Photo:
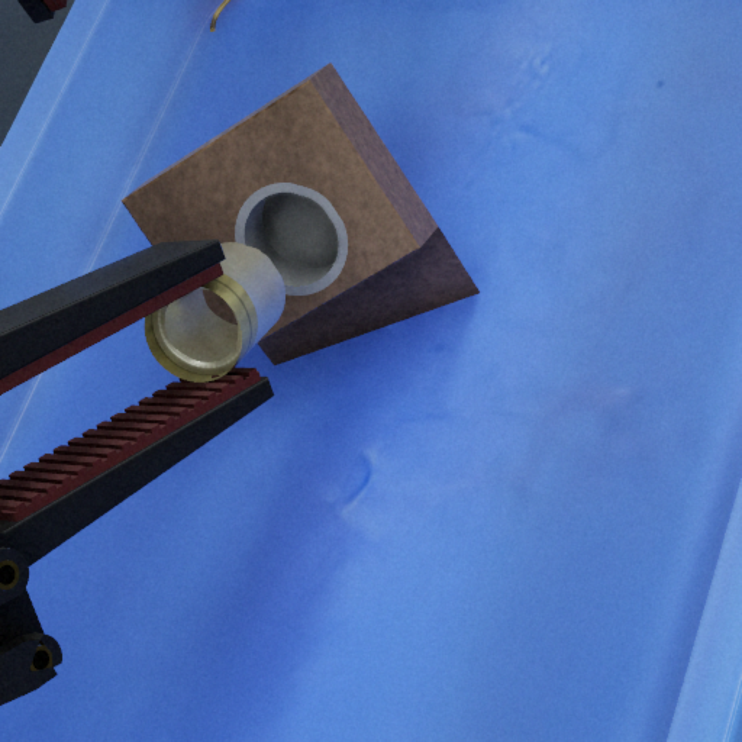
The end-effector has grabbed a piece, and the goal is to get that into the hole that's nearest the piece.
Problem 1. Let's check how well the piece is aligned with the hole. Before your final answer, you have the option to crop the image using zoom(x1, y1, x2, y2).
zoom(180, 120, 430, 370)
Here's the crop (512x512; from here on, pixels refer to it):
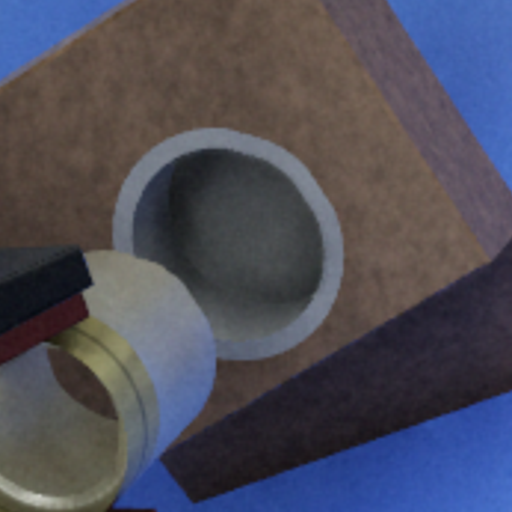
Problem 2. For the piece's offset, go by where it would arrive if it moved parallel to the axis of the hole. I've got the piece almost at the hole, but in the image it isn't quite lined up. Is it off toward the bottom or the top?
bottom
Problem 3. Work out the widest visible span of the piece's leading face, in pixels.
206 px
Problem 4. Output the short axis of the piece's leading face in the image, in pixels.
180 px
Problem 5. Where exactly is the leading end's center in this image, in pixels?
[120, 347]
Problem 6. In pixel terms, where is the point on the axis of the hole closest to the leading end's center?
[139, 333]
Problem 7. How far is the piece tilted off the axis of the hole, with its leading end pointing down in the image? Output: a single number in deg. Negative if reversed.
0
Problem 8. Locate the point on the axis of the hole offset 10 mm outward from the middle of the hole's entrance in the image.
[201, 271]
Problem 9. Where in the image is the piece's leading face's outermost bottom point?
[122, 443]
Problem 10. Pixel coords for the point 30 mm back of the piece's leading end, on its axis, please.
[27, 438]
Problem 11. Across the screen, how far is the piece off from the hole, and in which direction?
2.4 mm to the left
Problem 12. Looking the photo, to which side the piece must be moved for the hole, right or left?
Right
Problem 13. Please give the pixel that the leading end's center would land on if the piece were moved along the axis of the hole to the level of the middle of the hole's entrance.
[208, 258]
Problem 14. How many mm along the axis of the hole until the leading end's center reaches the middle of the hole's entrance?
32.1 mm
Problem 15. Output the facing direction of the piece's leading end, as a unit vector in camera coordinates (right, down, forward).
[0.28, -0.36, 0.89]
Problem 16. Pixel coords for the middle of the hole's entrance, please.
[227, 245]
